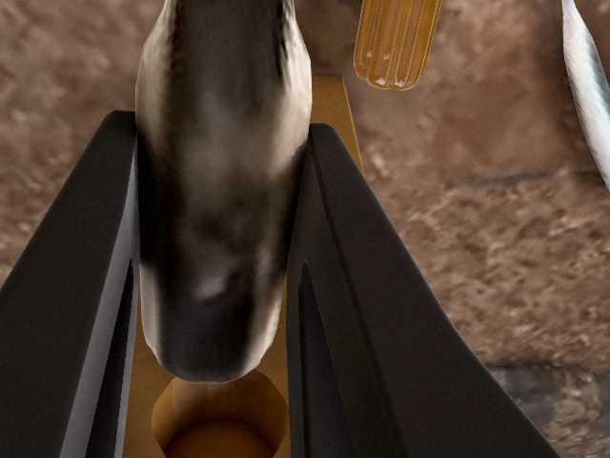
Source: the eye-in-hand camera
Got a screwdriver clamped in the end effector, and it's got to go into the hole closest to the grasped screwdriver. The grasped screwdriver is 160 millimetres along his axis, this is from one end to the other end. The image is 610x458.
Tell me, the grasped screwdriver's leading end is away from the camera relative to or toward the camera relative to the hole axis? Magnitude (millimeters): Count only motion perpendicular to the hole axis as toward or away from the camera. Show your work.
Leading end at (209, 345), hole at (221, 416)
Gap along the axis ≈ 17.3 mm
Pushed straight in, it lands at (207, 413)
Its miss has a component of 3.1 px away from the camera
Scale that way ≈ 5.62 px/mm
Offset = 3.1 / 5.62 = 0.6 mm
=> away, 0.6 mm
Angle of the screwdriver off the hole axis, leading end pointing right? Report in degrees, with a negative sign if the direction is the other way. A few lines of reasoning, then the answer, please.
Leading end at (209, 345)
30 mm back along its center line: (217, 181)
If it were straight, that would be at (214, 181)
The difference has a component of 2.4 px right
At about 9.0 px/mm, that's 2.4 / 9.0 = 0.3 mm
Its tail end leans asin(0.3 / 30) = 1° that way, so its leading end points left
=> -1
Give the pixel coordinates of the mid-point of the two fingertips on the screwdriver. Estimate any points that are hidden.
(220, 149)
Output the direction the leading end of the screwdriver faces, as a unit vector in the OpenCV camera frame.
[-0.12, 0.72, 0.68]
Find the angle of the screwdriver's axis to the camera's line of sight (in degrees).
37 degrees
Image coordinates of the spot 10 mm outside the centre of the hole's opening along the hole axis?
(223, 379)
